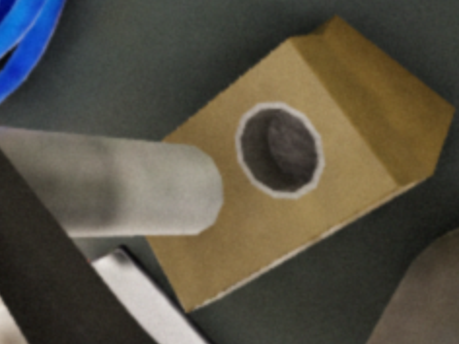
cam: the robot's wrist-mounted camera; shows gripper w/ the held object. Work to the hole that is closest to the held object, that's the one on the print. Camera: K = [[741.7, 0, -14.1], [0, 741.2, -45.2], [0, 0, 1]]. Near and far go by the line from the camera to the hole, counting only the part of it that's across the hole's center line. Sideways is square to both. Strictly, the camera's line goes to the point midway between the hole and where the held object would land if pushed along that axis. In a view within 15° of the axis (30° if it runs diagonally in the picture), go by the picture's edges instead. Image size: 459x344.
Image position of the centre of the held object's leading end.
(192, 188)
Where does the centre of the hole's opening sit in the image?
(277, 149)
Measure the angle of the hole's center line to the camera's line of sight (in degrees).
31
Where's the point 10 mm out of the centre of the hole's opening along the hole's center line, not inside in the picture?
(249, 156)
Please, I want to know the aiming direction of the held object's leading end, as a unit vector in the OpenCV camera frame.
[0.77, 0.21, 0.60]
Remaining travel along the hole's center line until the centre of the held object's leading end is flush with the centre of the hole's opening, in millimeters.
21.7 mm
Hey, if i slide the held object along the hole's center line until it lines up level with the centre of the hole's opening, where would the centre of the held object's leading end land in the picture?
(257, 171)
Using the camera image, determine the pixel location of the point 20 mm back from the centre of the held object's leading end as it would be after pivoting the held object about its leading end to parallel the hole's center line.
(120, 208)
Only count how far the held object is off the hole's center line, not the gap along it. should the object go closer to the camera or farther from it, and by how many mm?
closer to the camera, 5.9 mm
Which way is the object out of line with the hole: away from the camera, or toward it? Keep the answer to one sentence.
It is out of line away from the camera.
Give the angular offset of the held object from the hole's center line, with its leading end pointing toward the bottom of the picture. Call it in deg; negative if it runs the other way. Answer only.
10
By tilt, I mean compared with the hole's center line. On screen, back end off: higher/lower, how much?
Higher, 10°
